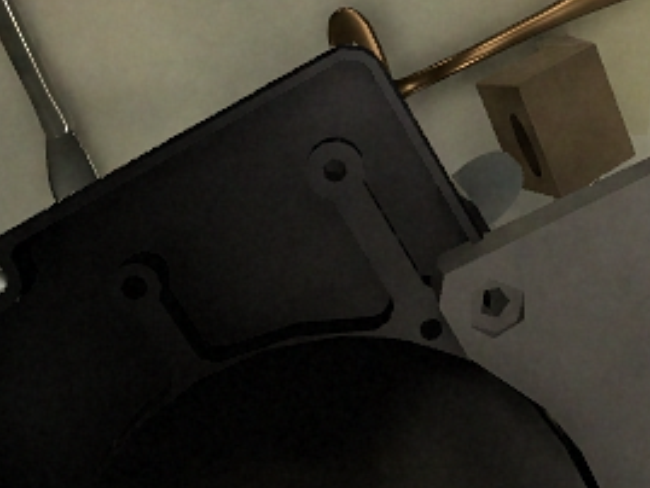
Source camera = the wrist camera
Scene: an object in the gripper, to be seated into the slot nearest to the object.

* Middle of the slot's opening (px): (525, 145)
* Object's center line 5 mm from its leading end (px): (503, 175)
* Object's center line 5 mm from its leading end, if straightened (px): (501, 174)
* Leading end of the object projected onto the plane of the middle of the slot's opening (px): (545, 149)
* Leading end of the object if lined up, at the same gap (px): (498, 161)

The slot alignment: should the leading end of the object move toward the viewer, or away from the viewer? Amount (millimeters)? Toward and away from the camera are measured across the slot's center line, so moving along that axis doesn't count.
Away, 9.6 mm

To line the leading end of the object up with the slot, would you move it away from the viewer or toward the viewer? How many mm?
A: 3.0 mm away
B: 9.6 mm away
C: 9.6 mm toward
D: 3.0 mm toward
B

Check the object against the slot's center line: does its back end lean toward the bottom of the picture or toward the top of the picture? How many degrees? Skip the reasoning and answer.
Down, 6°

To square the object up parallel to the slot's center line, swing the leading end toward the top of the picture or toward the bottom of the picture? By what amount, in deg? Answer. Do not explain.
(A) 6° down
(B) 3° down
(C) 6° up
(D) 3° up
A
